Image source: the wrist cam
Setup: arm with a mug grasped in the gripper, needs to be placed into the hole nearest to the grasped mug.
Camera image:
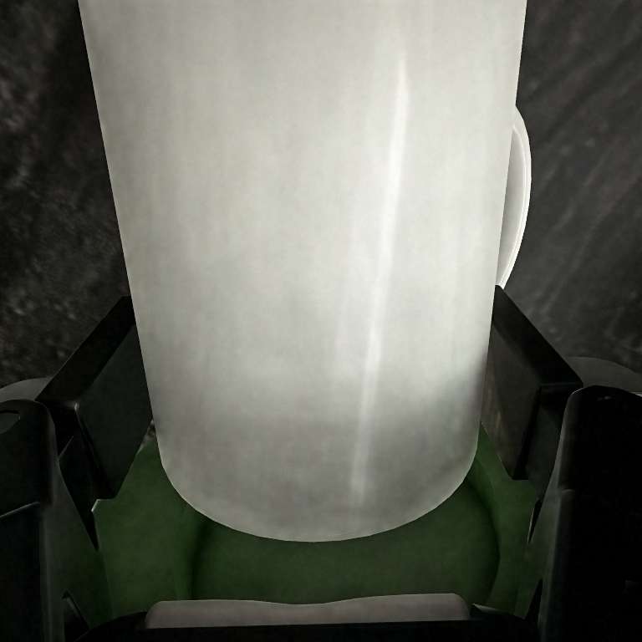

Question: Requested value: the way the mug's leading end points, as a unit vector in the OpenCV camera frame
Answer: [0.03, 0.94, 0.34]
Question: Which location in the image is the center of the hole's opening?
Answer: (330, 505)
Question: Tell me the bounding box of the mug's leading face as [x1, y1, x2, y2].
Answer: [167, 366, 470, 548]
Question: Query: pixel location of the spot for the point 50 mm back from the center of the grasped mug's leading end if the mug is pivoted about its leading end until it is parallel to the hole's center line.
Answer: (266, 225)
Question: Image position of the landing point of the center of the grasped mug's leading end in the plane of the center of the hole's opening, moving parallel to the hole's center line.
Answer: (327, 463)
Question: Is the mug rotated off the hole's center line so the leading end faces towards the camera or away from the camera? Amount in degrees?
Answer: Towards, 9°
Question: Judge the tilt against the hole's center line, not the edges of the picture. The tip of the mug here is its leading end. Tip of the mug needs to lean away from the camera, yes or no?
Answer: Yes
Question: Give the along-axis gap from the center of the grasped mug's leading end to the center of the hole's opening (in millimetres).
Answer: 11.7 mm
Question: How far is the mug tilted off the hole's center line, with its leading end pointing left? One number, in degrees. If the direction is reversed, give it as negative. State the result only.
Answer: +11
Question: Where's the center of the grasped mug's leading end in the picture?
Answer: (318, 429)
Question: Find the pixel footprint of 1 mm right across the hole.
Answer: 4.5
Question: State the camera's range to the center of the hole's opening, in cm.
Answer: 10.7 cm
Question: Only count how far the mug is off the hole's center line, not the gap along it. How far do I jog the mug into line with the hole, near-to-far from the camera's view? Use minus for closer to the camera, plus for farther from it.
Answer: -11.7 mm
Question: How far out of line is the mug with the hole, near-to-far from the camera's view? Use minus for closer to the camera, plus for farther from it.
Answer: +11.7 mm
